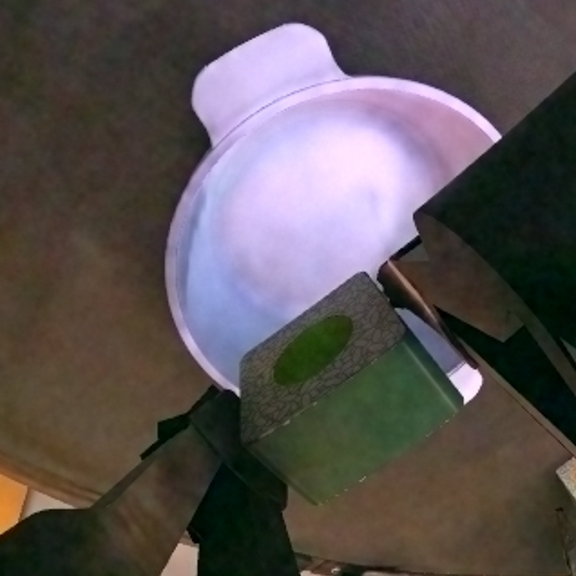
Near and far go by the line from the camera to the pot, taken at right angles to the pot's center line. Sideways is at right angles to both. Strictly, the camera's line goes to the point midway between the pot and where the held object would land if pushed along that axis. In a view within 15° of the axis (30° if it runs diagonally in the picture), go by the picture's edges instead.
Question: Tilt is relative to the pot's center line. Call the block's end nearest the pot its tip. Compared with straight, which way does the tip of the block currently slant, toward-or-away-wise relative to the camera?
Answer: Away from the camera
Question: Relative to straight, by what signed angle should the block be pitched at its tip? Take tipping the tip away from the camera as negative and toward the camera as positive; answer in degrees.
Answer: +9.2°
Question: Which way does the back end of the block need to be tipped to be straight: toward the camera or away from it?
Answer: The back end needs to be tipped away from the camera.
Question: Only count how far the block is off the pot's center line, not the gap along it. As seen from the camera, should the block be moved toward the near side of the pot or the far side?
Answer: far
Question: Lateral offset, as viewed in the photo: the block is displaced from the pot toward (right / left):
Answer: Left
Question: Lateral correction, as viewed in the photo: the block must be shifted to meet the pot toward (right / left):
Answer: Right
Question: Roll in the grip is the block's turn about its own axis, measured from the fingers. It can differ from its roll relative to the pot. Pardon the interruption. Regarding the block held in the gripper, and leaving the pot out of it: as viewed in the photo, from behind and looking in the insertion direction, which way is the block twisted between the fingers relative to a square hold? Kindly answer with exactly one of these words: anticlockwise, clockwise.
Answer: clockwise
